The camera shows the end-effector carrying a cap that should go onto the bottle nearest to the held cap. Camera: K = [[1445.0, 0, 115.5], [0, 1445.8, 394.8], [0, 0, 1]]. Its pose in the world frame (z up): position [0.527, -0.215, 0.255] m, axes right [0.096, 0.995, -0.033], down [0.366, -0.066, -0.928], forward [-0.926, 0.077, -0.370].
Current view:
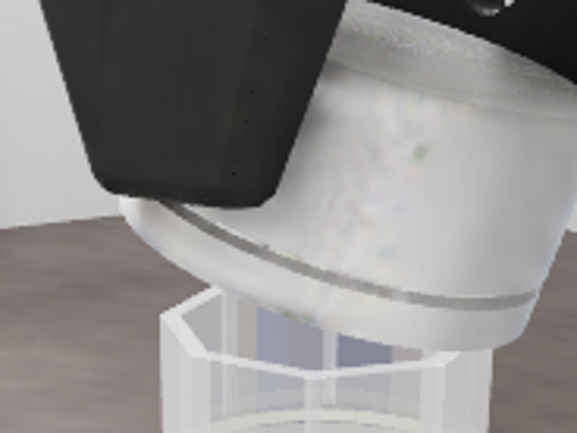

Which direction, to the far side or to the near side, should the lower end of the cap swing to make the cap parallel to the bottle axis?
Near side

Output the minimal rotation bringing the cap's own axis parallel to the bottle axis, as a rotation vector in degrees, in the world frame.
[16, -6, 0]

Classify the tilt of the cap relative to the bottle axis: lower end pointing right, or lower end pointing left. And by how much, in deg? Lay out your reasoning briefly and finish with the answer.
Lower end at (322, 251)
10 mm back along its center line: (366, 122)
If it were straight, that would be at (324, 115)
The difference has a component of 42.1 px right
At about 14.34 px/mm, that's 42.1 / 14.34 = 2.9 mm
Its top leans asin(2.9 / 10) = 17° that way, so its lower end points left
Answer: Left, 17°

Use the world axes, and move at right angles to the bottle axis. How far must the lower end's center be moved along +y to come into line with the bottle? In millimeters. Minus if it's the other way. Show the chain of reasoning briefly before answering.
Move right ≈ 0.3 mm, along [0.23, 0.97, 0.00]
Move to the far side ≈ 0.3 mm, along [-0.97, 0.23, 0.00]
y: 0.3 × 0.97 + 0.3 × 0.23 = 0.4 mm
Answer: 0.4

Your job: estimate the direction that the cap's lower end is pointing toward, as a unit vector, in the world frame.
[-0.10, -0.28, -0.96]

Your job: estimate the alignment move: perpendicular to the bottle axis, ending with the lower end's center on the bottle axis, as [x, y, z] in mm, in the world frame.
[-0.2, 0.4, 0.0]
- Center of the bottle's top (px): (325, 319)
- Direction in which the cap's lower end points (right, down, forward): [-0.25, 0.87, 0.43]
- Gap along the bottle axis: 5.4 mm
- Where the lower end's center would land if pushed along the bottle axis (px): (320, 320)
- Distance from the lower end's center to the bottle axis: 0.4 mm
